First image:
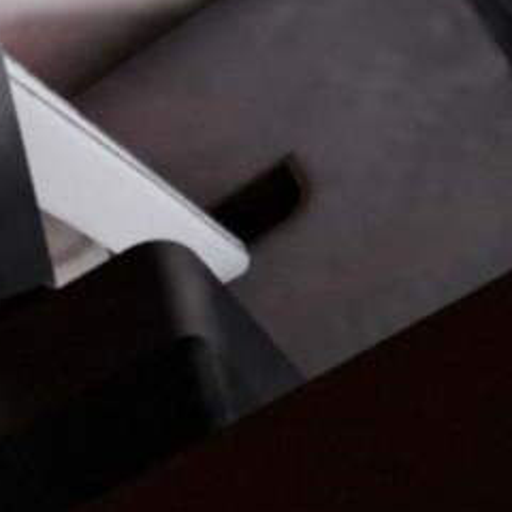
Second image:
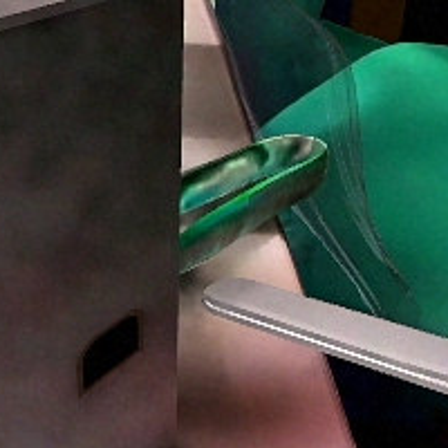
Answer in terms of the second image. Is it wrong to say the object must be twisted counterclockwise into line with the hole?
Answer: No

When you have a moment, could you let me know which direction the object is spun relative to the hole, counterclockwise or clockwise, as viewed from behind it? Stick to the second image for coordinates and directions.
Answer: Clockwise

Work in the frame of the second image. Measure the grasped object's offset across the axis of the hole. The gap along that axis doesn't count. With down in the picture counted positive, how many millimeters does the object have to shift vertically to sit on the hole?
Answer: 10.3 mm

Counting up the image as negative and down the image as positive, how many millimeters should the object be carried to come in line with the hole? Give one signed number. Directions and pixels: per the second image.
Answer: +10.3 mm

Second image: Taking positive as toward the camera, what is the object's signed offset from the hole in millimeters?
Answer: +3.2 mm
